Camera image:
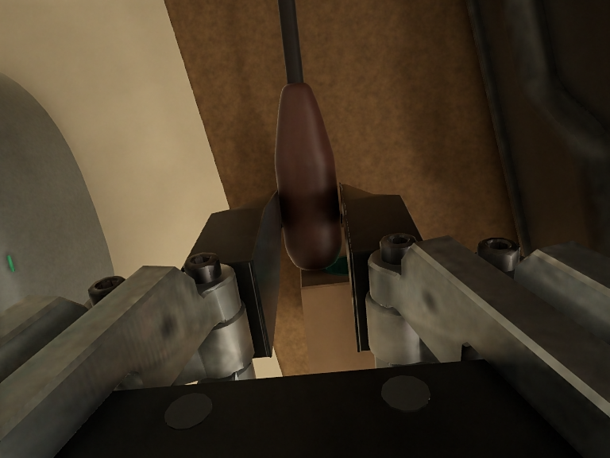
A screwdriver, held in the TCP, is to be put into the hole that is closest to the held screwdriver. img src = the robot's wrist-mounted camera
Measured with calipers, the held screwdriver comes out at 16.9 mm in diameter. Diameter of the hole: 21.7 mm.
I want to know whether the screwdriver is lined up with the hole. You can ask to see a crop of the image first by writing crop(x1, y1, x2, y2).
crop(170, 40, 460, 330)
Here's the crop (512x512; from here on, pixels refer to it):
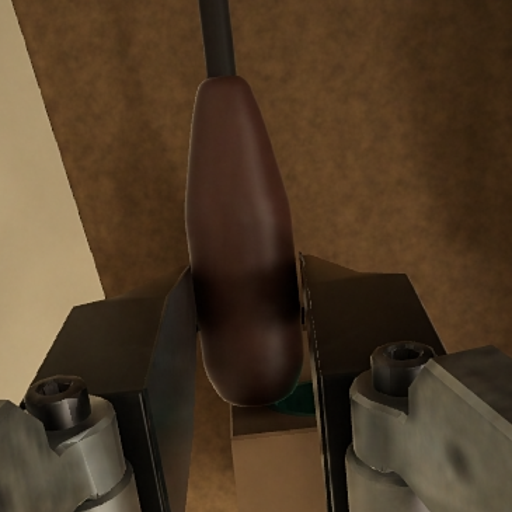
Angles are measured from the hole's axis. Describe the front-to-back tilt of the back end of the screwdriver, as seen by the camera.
Leaning toward the camera
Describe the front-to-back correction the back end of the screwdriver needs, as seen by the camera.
Leaning away from the camera
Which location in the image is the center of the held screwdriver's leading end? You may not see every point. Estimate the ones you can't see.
[258, 397]
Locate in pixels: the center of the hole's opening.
[339, 394]
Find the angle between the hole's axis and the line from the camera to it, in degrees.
75°
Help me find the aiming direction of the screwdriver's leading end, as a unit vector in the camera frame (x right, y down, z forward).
[0.11, 0.97, 0.24]
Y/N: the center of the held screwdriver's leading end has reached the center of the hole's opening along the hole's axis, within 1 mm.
Yes
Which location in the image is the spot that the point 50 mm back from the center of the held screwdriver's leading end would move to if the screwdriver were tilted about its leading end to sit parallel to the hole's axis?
[226, 92]
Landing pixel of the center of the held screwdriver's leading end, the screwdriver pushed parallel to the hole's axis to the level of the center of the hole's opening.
[258, 400]
